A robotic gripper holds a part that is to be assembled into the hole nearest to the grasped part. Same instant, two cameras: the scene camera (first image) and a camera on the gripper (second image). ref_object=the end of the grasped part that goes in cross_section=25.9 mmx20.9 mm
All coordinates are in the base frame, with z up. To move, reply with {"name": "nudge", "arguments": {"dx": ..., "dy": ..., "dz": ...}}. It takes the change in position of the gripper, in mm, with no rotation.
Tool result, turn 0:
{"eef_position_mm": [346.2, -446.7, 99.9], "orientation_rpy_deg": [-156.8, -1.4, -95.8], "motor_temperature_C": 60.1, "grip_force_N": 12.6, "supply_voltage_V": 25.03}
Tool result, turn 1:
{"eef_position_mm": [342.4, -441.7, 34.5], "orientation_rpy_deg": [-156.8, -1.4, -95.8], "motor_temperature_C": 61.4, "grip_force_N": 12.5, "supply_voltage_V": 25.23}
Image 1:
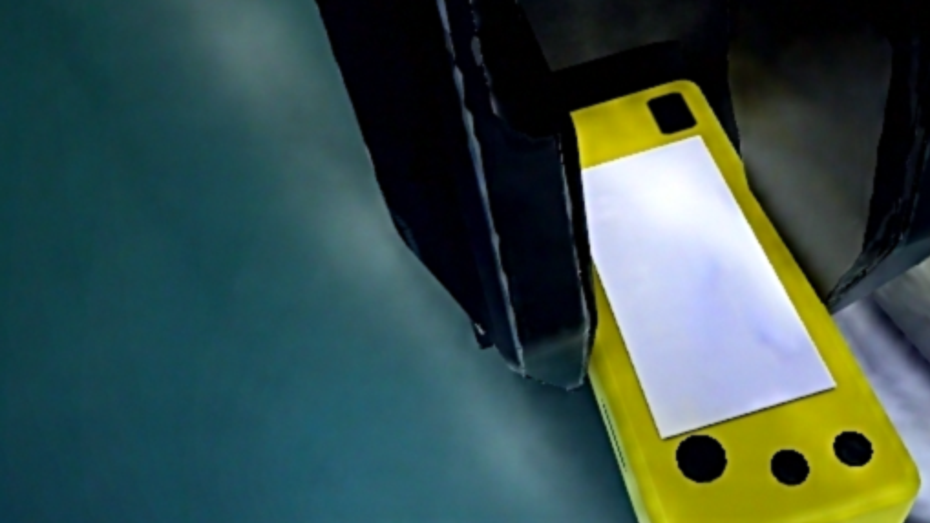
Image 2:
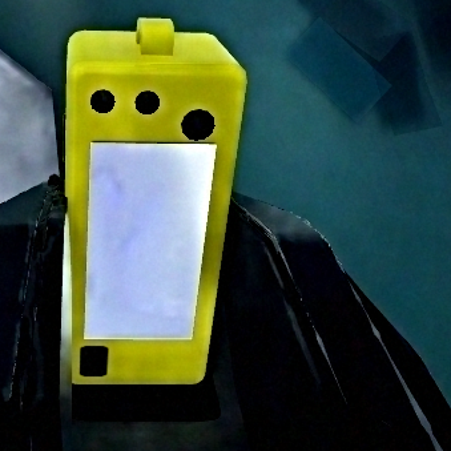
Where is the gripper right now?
[342.4, -441.7, 34.5]

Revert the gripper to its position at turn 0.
{"name": "nudge", "arguments": {"dx": 3.8, "dy": -5.0, "dz": 65.4}}
